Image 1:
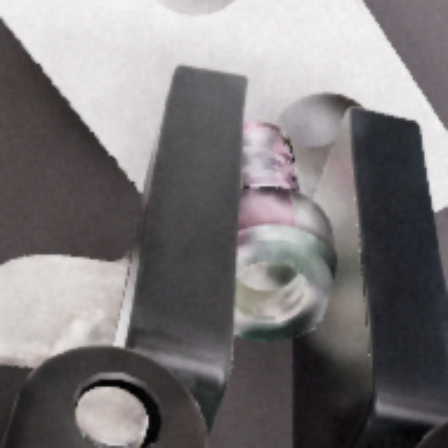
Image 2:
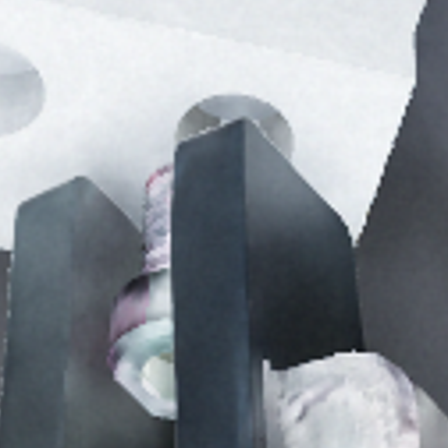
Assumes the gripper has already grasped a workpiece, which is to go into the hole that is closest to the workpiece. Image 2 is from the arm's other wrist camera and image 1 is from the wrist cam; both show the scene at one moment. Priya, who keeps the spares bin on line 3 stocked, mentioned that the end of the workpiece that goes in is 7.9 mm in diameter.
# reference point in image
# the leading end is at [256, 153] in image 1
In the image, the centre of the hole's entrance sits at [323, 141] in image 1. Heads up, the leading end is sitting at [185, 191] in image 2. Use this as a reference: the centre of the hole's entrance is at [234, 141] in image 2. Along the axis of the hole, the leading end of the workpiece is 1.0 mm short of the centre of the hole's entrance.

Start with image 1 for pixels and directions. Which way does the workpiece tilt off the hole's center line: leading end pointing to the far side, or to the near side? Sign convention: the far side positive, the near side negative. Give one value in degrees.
-5
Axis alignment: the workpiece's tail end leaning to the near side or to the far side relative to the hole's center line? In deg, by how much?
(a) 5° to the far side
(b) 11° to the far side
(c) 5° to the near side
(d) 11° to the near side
a
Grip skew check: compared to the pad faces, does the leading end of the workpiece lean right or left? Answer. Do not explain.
Left
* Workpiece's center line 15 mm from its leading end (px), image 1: [264, 235]
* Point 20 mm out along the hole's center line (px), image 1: [350, 237]
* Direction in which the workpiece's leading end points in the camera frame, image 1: [0.01, -0.48, 0.88]
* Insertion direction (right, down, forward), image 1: [0.00, -0.40, 0.91]
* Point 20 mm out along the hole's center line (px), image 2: [223, 282]
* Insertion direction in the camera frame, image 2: [0.07, -0.57, 0.82]
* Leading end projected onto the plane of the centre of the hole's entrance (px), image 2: [186, 184]
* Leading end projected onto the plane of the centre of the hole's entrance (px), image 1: [255, 149]
